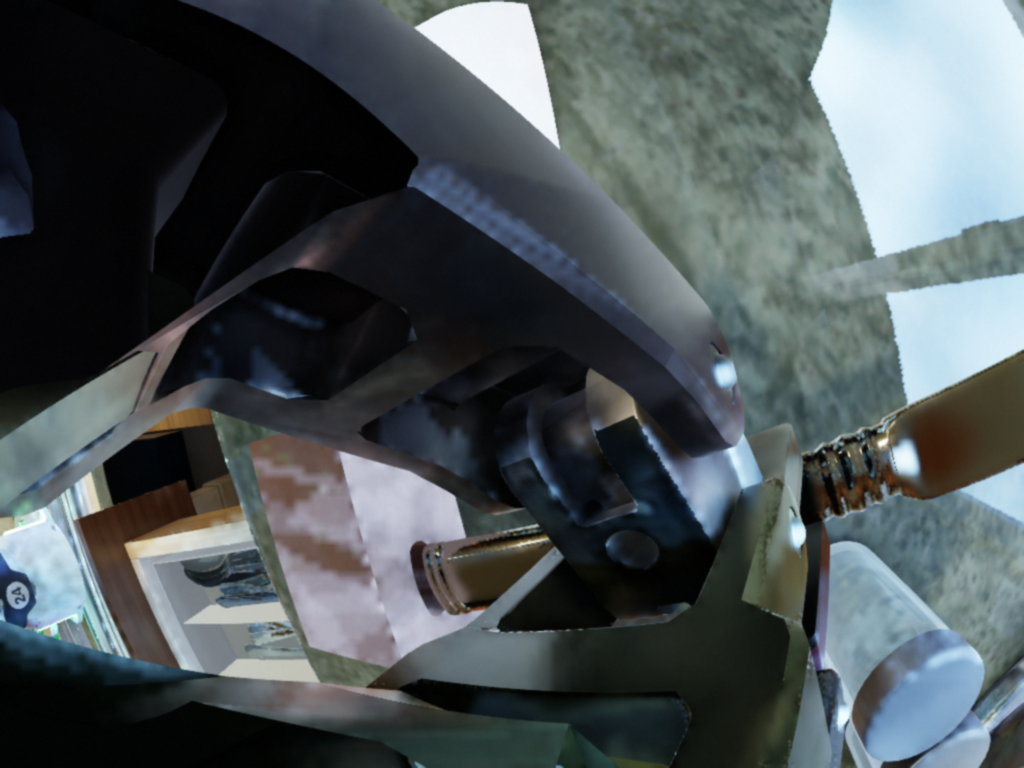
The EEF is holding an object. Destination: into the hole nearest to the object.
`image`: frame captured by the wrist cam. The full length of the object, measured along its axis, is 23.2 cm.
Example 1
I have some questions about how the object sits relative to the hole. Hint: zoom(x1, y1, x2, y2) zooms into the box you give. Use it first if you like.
zoom(370, 460, 570, 660)
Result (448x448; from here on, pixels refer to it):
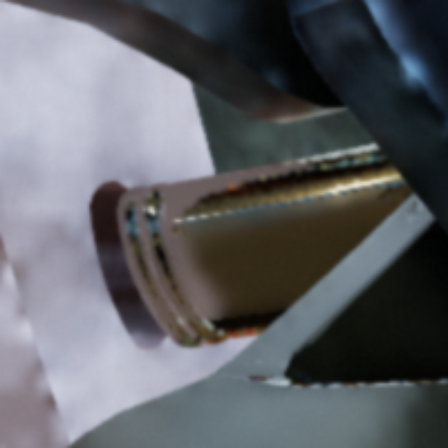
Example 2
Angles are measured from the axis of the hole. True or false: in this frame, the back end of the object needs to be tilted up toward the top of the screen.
False
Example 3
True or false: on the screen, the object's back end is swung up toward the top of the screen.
True
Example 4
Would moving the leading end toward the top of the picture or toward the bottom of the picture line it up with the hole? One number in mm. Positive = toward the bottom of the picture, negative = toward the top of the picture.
-0.4
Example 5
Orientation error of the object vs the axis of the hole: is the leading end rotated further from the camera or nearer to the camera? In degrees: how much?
Further, 3.1 degrees
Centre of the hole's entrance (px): (131, 266)
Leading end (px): (149, 270)
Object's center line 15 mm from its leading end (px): (240, 255)
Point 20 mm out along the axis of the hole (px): (258, 268)
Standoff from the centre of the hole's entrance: 3.4 mm
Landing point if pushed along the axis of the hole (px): (129, 269)
